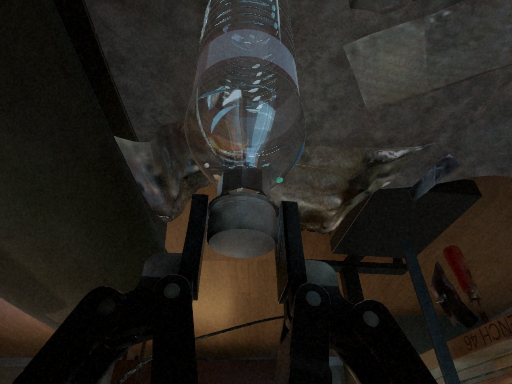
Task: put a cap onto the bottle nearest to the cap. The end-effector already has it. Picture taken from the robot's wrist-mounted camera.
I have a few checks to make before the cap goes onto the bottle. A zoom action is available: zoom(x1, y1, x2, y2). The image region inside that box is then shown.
zoom(180, 110, 310, 240)
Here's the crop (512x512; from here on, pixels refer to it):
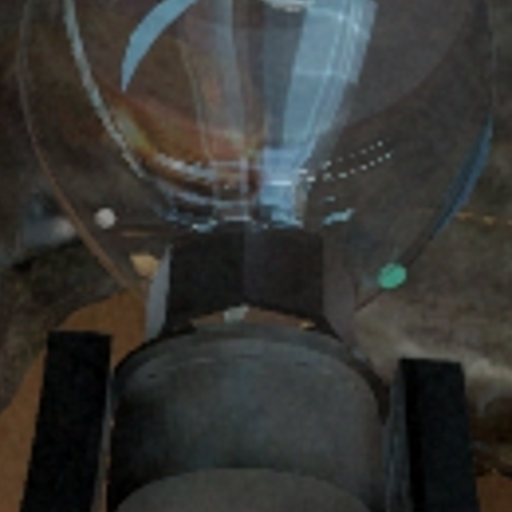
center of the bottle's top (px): [249, 364]
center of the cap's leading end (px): [248, 398]
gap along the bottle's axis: 7.7 mm
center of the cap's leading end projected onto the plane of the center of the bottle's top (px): [250, 341]
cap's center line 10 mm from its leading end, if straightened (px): [246, 477]
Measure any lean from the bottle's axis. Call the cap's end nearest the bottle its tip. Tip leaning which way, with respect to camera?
Toward the camera.
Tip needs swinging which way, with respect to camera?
Away from the camera.
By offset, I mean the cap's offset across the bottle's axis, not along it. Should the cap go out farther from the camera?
Yes
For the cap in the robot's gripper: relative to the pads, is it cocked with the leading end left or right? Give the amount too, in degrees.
0 degrees
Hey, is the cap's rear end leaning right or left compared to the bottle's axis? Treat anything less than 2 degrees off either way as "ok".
ok
